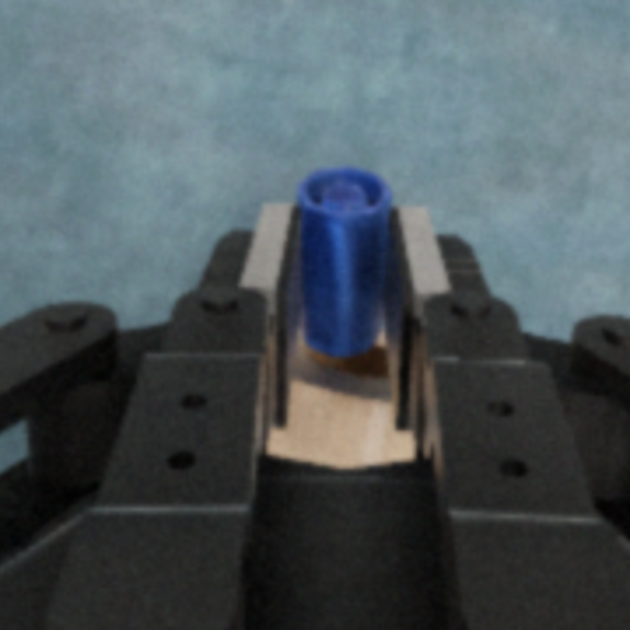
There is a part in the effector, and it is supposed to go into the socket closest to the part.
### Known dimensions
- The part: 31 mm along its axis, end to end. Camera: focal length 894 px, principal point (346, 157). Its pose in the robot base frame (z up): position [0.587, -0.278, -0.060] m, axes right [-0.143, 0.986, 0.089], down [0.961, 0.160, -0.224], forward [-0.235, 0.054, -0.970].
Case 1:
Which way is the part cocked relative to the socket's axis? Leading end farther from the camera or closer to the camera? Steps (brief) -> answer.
If it were straight, the part would be seen about 75° from end-on
It's seen about 49° from end-on
Its back end leans 75 - 49 = 26° closer to the camera, so its leading end points farther from the camera
So: farther
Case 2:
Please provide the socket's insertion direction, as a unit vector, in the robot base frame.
[0.95, 0.00, -0.31]
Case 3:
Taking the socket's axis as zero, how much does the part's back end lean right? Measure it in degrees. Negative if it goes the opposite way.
-6
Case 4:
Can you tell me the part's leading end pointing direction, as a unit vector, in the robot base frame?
[0.72, 0.14, -0.68]
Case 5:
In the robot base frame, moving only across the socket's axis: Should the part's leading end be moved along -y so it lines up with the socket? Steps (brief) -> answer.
Move right ≈ 5.3 mm, along [0.03, 1.00, 0.09]
Move farther from the camera ≈ 0.8 mm, along [-0.31, 0.10, -0.95]
y: 5.3 × 1.0 + 0.8 × 0.1 = 5.4 mm
So: no
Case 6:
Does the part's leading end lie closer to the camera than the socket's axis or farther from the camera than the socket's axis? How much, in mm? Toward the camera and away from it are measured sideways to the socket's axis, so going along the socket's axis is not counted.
Can't tell exactly from this view: somewhere between 8.0 mm closer and 2.0 mm farther. A closer look or another angle would help.
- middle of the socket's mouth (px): (364, 357)
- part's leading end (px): (340, 329)
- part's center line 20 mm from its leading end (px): (342, 242)
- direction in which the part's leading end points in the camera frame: [-0.02, 0.87, 0.50]
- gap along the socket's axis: 4.7 mm
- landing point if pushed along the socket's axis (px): (336, 353)
